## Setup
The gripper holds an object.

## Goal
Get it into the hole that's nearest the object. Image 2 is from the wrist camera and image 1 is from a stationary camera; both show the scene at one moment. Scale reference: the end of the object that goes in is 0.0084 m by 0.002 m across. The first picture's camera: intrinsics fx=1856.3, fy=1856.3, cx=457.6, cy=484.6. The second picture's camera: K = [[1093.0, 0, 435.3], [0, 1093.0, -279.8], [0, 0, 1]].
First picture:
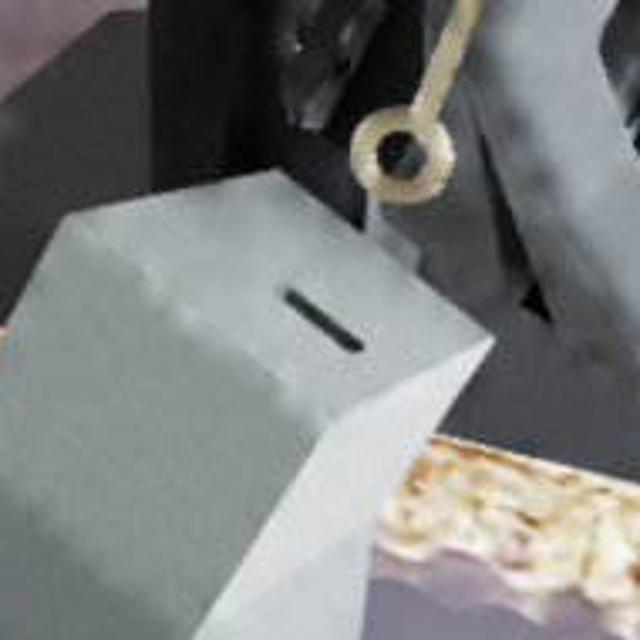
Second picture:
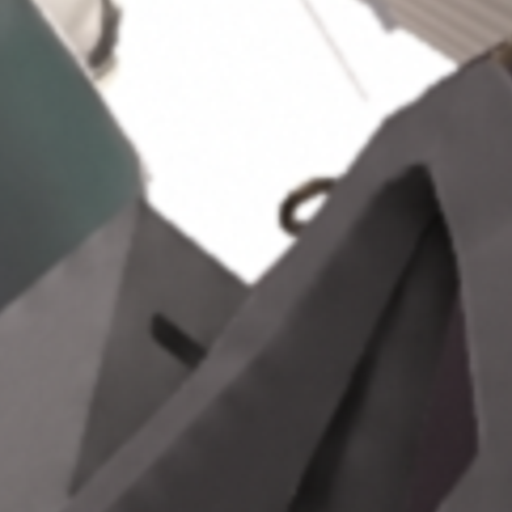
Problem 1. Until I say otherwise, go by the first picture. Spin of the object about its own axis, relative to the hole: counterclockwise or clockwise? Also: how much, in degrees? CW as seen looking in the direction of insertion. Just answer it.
counterclockwise, 23.2°
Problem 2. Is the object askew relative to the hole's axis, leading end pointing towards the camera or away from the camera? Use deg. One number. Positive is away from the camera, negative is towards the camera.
+5.0
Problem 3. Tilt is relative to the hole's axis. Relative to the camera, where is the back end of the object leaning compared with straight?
Toward the camera
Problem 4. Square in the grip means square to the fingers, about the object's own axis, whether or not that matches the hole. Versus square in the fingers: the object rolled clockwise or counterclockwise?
counterclockwise
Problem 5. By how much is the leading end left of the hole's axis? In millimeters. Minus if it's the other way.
+0.7
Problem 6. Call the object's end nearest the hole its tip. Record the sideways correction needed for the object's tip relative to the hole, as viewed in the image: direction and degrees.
Left, 5.7°
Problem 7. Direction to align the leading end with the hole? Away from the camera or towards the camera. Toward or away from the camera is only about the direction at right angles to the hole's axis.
away
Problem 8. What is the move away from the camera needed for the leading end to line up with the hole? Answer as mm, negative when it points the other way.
+4.4
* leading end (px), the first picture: (380, 199)
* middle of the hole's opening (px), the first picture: (317, 317)
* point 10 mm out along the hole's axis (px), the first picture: (374, 225)
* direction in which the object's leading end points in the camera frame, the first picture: [-0.42, 0.76, 0.50]
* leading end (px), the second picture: (283, 233)
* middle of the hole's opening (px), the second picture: (186, 349)
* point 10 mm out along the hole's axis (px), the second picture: (258, 290)
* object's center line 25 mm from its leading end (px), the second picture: (471, 80)
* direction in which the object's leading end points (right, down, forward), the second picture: [-0.78, 0.63, -0.01]
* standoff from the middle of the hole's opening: 13.8 mm
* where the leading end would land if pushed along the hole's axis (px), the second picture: (188, 311)
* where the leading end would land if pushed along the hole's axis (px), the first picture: (300, 330)
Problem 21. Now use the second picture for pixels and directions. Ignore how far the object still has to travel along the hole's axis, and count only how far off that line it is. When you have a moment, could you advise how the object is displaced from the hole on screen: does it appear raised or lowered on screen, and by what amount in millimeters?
Raised, 2.8 mm
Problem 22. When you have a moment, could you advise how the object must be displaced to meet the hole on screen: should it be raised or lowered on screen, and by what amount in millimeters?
Lowered, 2.8 mm
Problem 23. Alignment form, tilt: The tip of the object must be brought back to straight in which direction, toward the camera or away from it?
The tip must be brought back 7.6° away from the camera.
